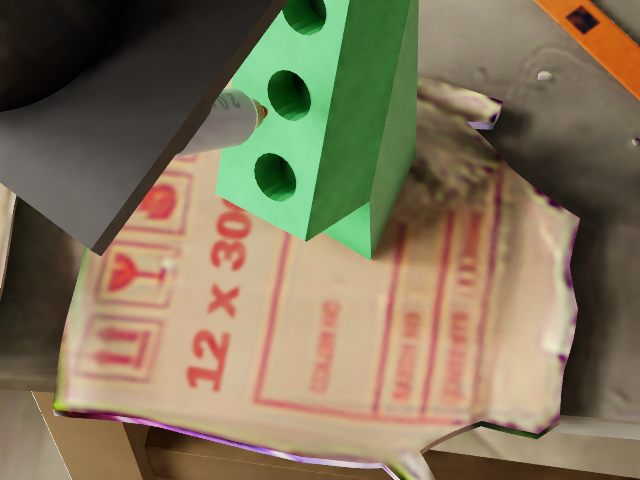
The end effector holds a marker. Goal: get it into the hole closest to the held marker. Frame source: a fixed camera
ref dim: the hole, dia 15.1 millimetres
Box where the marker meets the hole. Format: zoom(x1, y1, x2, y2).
zoom(180, 20, 330, 170)
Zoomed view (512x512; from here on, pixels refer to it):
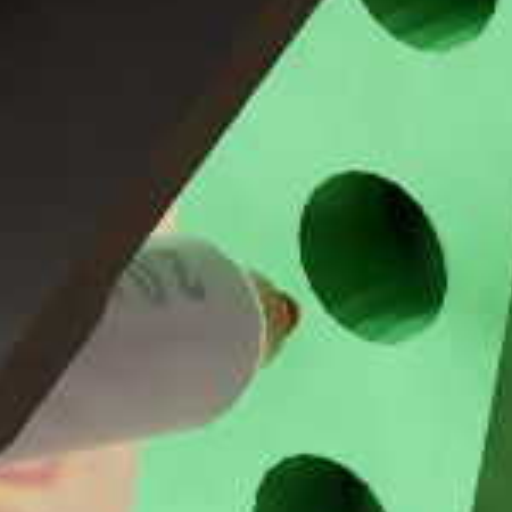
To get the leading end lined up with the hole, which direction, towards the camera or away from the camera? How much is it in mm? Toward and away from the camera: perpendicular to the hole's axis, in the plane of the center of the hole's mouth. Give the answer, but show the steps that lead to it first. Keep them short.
Leading end at (291, 312), hole at (372, 258)
Gap along the axis ≈ 10.0 mm
Pushed straight in, it lands at (362, 274)
Its miss has a component of 16.2 px away from the camera
Scale that way ≈ 9.05 px/mm
Offset = 16.2 / 9.05 = 1.8 mm
Answer: 1.8 mm towards
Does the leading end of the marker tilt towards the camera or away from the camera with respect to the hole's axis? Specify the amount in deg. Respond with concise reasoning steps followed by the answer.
Leading end at (291, 312)
20 mm back along its center line: (169, 331)
If it were straight, that would be at (141, 392)
The difference has a component of 45.6 px towards the camera
At about 9.16 px/mm, that's 45.6 / 9.16 = 5.0 mm
Its back end leans asin(5.0 / 20) = 14° that way, so its leading end points away from the camera
Answer: 14° away
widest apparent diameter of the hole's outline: 182 px
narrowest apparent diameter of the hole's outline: 136 px
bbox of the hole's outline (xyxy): [297, 170, 447, 345]
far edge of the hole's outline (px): (311, 290)
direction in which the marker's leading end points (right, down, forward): [0.45, -0.14, 0.88]
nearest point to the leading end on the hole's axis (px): (300, 296)
